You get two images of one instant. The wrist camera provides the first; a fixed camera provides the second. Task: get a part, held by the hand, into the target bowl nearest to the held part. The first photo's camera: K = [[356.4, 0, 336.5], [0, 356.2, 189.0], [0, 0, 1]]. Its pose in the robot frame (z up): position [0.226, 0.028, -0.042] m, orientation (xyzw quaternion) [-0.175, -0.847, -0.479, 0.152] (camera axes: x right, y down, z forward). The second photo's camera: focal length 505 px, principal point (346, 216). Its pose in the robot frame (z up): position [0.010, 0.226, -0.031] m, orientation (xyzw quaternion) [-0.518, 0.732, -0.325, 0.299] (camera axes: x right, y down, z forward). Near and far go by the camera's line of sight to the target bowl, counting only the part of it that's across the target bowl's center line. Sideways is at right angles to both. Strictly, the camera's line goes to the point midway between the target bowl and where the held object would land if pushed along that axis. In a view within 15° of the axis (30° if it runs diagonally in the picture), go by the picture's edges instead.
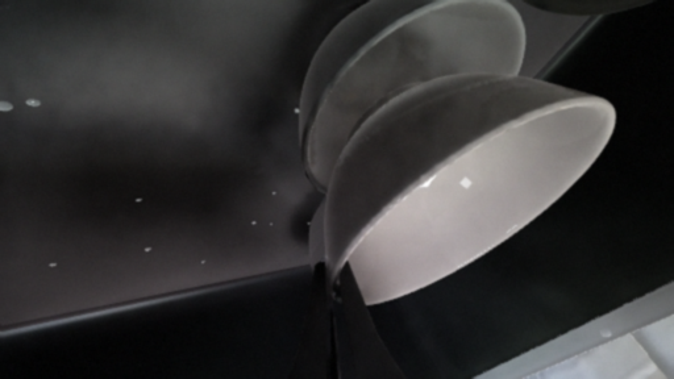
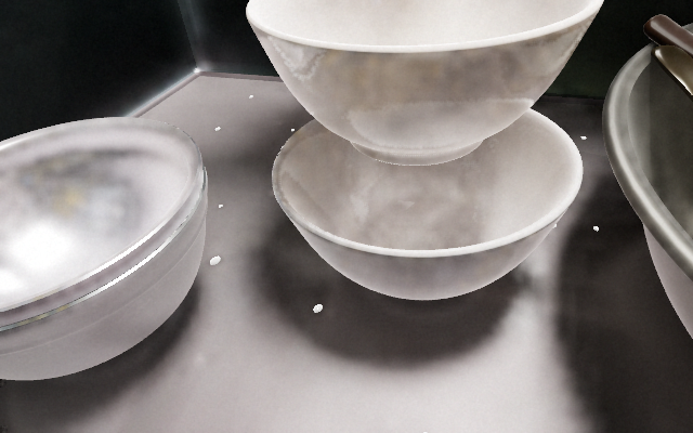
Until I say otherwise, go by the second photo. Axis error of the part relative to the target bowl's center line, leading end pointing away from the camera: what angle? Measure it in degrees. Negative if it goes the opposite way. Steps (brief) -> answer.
If it were straight, the part would be seen about 61° from end-on
It's seen about 62° from end-on
Its tail end leans 62 - 61 = 1° further from the camera, so its leading end points nearer to the camera
=> -1
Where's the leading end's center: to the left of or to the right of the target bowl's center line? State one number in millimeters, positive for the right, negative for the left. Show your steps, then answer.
Leading end at (415, 131), target bowl at (420, 153)
Gap along the axis ≈ 2.7 mm
Pushed straight in, it lands at (415, 137)
Its miss has a component of 4.0 px to the left
Scale that way ≈ 2.59 px/mm
Offset = 4.0 / 2.59 = 1.5 mm
=> -1.5
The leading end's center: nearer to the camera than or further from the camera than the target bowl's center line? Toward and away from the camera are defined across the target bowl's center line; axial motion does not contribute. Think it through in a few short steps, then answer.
The second photo: leading end at (415, 131), target bowl at (420, 153)
The first photo: leading end at (396, 132), target bowl at (416, 121)
Let g be the gap along the axis, d the offset away from the second photo's camera, and s the offset to the right in the second photo
s ≈ -1.6 mm
In the second photo it looks 8.7 mm out along the axis: 0.86 g + 0.52 d = 8.7
In the first photo it looks -2.0 mm out along the axis: 0.85 g - 0.38 d - 0.35 s = -2.0
Solving: g = 2.6 mm, d = 12.5 mm
=> further
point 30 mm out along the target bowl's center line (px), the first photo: (454, 168)
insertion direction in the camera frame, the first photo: [-0.43, -0.76, 0.49]
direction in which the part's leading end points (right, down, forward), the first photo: [-0.43, -0.74, 0.52]
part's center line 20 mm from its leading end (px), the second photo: (416, 83)
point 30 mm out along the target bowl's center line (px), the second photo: (418, 78)
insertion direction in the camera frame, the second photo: [0.10, 0.79, 0.61]
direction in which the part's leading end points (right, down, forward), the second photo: [0.07, 0.79, 0.61]
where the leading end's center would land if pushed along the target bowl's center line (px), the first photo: (393, 128)
